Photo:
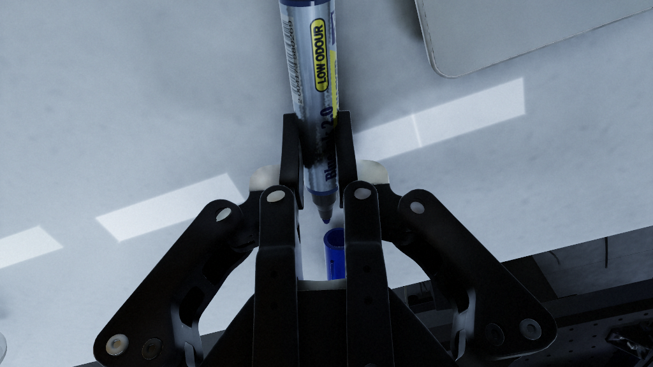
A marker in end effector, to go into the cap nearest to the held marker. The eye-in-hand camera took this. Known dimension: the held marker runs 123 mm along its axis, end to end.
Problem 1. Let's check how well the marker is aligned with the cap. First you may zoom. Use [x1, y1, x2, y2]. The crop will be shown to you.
[280, 160, 390, 270]
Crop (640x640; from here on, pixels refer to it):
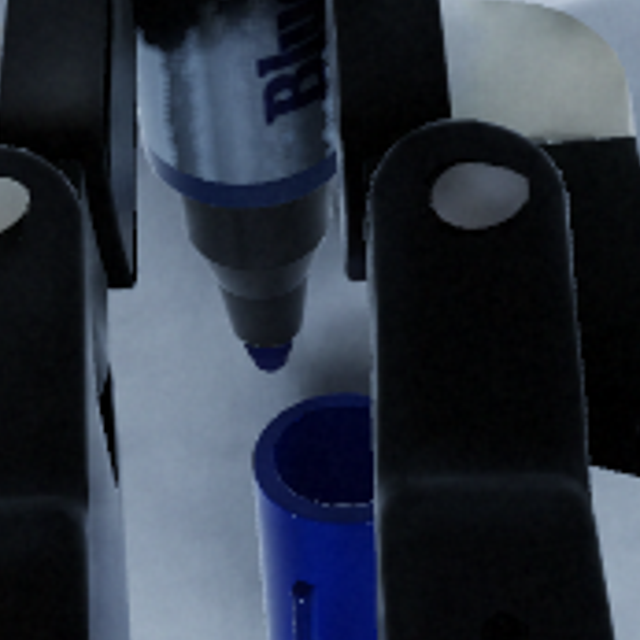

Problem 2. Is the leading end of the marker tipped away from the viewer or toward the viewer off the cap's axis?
Away

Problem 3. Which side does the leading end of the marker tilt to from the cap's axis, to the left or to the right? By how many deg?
Right, 1.0 degrees

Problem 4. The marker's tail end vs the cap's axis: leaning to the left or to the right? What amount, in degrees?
Left, 1.0 degrees

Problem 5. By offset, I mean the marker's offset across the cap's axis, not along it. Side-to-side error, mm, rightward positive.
-6.6 mm

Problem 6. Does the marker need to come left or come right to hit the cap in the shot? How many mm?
Right, 6.6 mm

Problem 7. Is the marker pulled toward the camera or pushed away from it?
pushed

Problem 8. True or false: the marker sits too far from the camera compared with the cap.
True

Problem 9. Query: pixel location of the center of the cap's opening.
(344, 454)

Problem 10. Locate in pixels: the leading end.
(271, 368)

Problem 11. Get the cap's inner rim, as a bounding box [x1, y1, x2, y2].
[273, 405, 414, 506]

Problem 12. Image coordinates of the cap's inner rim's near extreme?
(347, 506)

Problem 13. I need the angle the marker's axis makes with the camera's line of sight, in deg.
39.8 degrees

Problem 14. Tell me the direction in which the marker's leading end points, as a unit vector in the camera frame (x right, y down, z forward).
[0.06, 0.72, 0.69]

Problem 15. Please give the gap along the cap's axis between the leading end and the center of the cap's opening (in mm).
9.3 mm

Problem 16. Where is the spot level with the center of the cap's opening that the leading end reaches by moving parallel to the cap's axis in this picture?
(275, 439)

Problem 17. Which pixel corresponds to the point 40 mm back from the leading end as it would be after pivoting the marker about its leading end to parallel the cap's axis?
(250, 14)

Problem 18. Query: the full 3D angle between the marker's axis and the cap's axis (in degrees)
7.7 degrees
